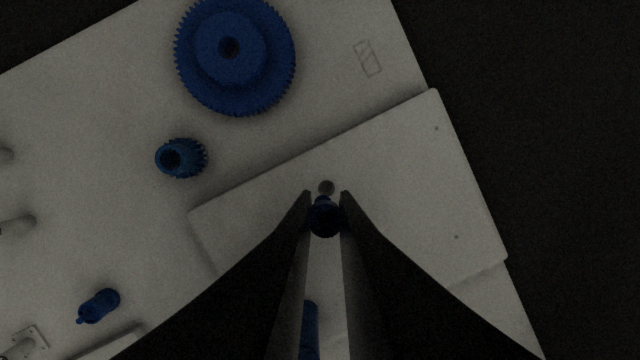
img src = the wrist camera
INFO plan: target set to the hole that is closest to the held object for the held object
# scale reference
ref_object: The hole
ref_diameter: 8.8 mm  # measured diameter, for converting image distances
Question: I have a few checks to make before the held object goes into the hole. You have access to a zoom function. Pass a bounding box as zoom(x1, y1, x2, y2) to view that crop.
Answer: zoom(290, 160, 390, 260)
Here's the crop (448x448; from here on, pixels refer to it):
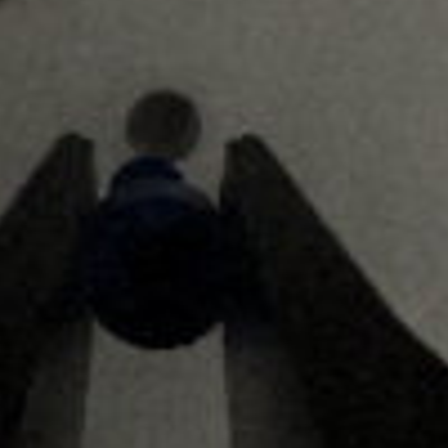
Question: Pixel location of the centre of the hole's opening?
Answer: (163, 128)
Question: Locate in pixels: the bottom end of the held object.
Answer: (147, 193)
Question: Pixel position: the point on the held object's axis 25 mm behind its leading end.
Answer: (156, 259)
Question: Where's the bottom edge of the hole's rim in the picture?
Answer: (163, 164)
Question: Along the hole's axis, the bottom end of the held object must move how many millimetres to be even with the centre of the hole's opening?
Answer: Can't tell exactly from nearly end-on: about 13 to 29 mm. A look from the side would settle it.
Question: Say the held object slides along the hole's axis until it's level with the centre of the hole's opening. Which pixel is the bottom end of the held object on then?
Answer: (140, 154)
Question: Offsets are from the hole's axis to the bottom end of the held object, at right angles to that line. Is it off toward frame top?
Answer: No
